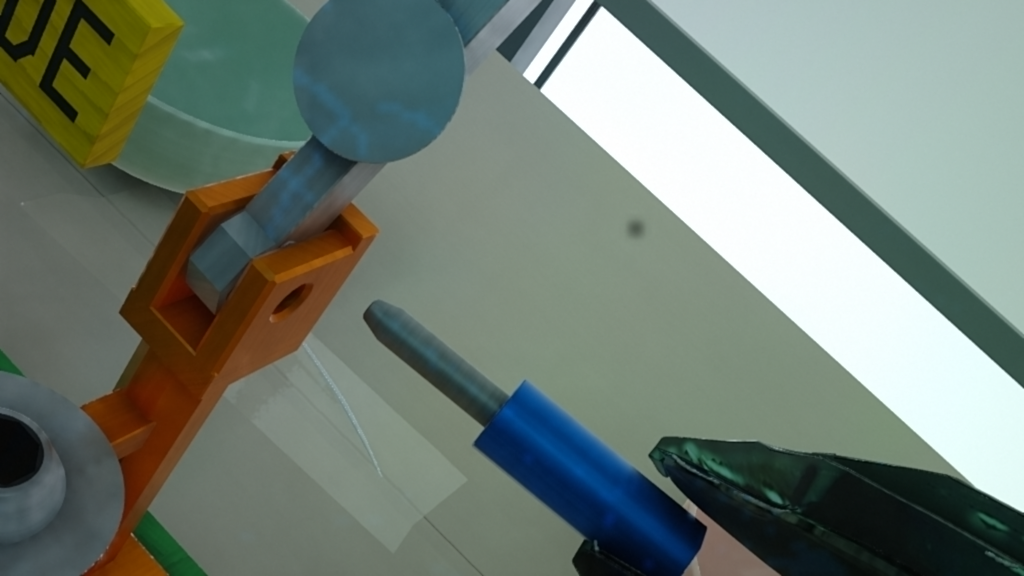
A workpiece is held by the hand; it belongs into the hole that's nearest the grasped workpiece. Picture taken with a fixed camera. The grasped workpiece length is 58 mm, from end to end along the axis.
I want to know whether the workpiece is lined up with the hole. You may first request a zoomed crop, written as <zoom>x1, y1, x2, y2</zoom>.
<zoom>180, 120, 570, 510</zoom>
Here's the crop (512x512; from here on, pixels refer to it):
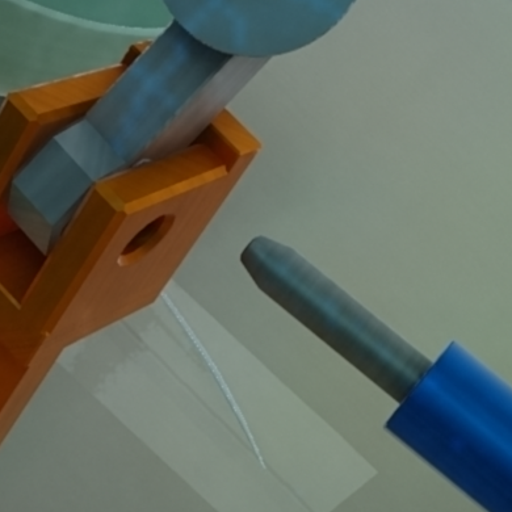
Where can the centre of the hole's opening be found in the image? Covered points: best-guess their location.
(146, 238)
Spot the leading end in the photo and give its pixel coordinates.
(248, 246)
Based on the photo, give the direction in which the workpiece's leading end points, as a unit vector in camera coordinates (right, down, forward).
[-0.78, -0.63, 0.06]
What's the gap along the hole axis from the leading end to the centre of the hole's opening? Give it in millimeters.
7.7 mm
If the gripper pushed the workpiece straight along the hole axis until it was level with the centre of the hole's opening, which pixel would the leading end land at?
(202, 198)
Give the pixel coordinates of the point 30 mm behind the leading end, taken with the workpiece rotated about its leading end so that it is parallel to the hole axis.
(435, 438)
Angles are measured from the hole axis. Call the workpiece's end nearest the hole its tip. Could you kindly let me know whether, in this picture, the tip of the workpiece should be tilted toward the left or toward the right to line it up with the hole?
The tip should be tilted toward the right.
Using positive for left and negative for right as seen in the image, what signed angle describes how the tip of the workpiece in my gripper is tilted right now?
7°
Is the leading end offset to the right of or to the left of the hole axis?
Right
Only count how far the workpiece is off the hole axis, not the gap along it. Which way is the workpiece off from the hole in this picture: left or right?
right
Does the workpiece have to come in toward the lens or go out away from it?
in
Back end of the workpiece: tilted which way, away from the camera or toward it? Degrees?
Away from the camera, 4°
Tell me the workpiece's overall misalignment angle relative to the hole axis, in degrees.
8°
